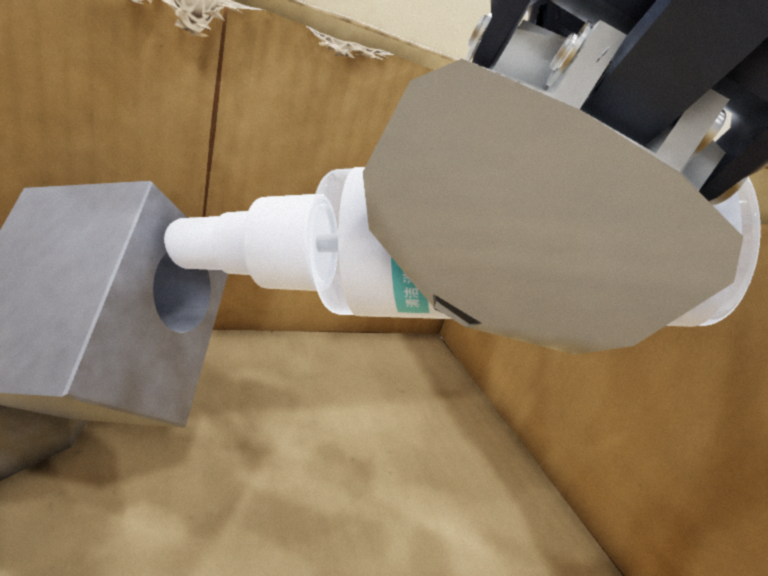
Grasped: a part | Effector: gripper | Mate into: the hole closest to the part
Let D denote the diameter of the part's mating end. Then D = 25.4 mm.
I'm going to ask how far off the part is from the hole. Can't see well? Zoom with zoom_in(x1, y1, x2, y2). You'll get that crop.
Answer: zoom_in(0, 0, 460, 460)
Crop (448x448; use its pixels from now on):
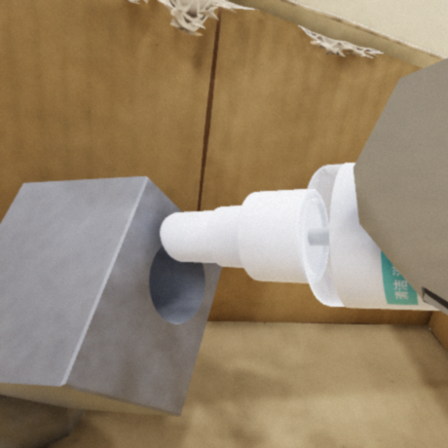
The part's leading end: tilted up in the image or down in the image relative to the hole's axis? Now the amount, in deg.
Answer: 1° up
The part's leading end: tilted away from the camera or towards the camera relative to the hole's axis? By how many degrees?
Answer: 0°
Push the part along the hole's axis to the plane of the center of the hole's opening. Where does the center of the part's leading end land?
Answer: (167,237)
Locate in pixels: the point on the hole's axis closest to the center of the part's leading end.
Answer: (188,281)
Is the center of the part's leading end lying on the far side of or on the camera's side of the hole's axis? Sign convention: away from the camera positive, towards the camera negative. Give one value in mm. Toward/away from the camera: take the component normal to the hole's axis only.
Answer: -5.3
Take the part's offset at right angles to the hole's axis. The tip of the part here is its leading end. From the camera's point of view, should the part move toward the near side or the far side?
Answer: Toward the far side.
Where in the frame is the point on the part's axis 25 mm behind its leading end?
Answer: (251,236)
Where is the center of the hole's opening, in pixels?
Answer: (179,281)
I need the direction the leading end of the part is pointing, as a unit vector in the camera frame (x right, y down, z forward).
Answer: [-0.98, -0.02, 0.20]
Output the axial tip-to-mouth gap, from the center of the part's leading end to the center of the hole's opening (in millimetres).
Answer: 3.0
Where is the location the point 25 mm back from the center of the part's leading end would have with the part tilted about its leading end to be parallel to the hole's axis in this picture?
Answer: (251,235)
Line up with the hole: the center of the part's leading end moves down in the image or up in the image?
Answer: down
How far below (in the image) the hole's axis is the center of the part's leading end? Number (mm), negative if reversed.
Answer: -13.9
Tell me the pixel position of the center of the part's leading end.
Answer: (175,237)
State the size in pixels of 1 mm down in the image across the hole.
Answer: 3.1
